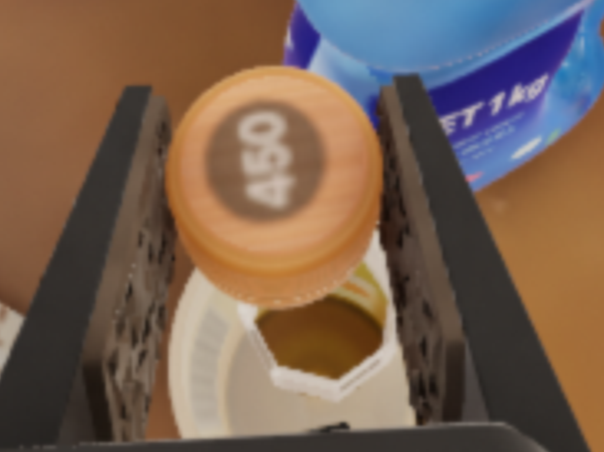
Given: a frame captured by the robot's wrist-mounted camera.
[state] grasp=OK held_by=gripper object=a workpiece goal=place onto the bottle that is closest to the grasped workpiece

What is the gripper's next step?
Shift the workpiece 6.9 mm to the right and 13.0 mm toward the bottom of the picture. Then guide it straight on.
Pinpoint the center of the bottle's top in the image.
(322, 294)
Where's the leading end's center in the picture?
(278, 201)
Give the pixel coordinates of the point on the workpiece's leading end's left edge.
(180, 202)
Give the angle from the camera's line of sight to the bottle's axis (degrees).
11.1
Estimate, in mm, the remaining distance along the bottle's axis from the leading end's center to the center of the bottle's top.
Hard to tell from nearly end-on: probably 0 to 12 mm. A look from the side would settle it.
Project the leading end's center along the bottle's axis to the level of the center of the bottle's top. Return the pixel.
(279, 210)
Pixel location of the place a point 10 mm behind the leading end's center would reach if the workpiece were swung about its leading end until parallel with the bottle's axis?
(276, 181)
